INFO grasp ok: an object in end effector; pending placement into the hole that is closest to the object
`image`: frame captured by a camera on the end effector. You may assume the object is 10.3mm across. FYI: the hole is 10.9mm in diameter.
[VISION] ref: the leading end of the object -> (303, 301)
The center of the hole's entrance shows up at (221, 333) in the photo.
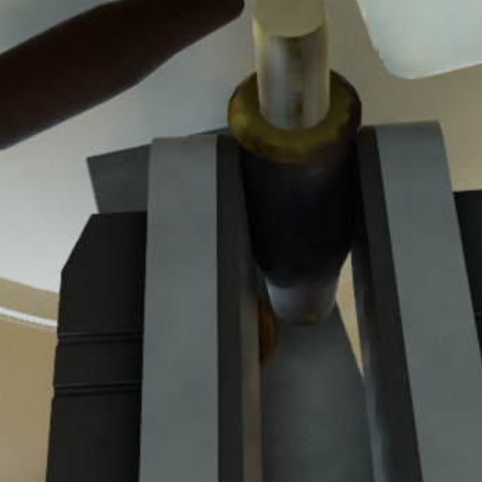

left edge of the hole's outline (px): (168, 337)
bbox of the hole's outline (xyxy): [169, 289, 273, 380]
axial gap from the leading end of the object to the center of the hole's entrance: 8.7 mm
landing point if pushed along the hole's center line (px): (303, 343)
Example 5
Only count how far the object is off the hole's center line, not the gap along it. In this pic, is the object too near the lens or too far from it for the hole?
Too near
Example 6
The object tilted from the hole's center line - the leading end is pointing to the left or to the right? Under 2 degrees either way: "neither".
neither
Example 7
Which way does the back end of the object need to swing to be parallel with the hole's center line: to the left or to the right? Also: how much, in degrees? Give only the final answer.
right, 1 degree
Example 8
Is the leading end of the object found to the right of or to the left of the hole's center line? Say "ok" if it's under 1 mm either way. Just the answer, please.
right
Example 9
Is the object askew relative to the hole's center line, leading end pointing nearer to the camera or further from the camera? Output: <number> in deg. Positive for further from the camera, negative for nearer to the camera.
-2
